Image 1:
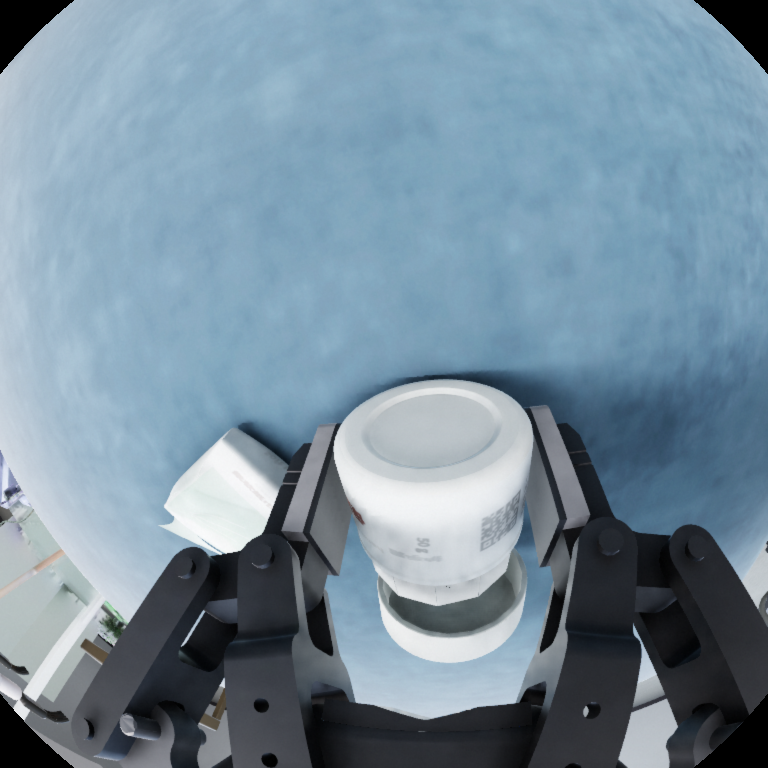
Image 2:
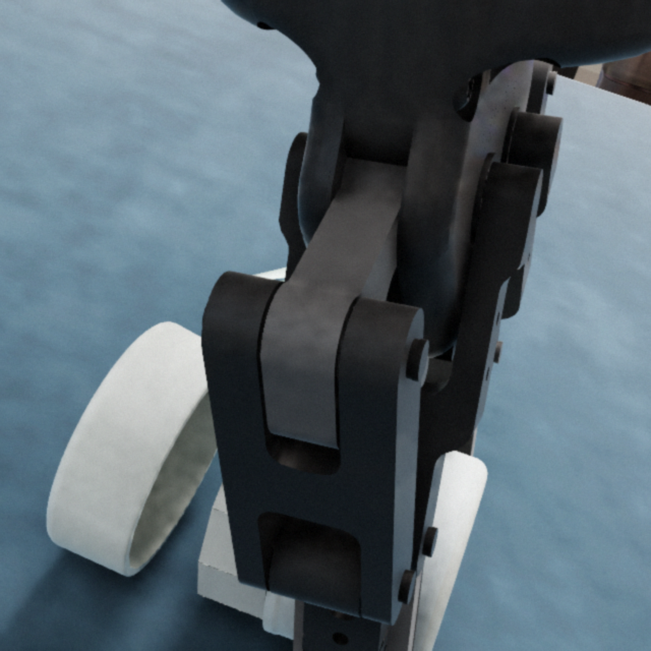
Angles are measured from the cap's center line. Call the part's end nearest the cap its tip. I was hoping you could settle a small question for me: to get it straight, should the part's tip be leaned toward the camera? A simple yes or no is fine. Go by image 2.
Yes
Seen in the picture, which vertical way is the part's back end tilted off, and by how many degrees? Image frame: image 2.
Up, 6°
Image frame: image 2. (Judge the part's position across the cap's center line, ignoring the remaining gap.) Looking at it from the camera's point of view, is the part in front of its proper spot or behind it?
behind
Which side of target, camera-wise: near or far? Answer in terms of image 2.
Far.
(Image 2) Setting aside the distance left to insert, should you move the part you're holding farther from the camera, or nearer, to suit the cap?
Nearer
